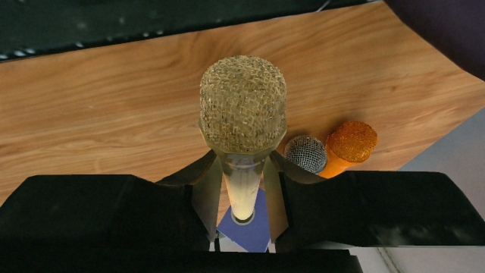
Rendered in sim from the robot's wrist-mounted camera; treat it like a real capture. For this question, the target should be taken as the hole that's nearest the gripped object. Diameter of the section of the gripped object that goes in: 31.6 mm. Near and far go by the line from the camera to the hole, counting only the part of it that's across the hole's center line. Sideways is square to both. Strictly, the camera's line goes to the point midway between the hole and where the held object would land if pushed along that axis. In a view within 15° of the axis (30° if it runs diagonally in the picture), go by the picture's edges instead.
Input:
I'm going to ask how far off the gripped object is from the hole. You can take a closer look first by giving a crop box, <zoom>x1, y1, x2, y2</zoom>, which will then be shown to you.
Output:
<zoom>190, 160, 290, 260</zoom>
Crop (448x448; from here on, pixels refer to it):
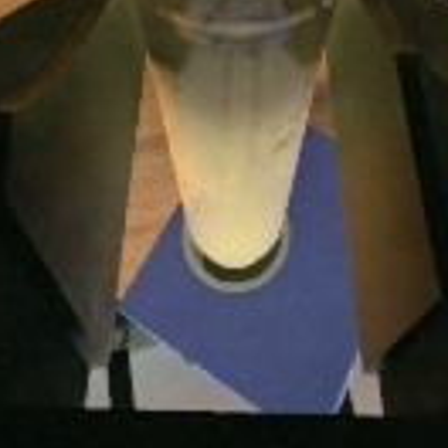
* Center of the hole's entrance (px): [235, 231]
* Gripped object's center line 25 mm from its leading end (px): [234, 208]
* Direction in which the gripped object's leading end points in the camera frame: [0.00, 0.62, 0.79]

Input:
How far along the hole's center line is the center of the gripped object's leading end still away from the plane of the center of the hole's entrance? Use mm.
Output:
Can't tell exactly when looking along the axis: roughly 0 to 25 mm. A look from the side would settle it.
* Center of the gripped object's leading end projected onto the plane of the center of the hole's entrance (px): [235, 230]
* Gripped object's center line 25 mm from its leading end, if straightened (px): [226, 208]

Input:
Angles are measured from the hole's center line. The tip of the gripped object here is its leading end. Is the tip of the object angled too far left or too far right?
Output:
Too far left
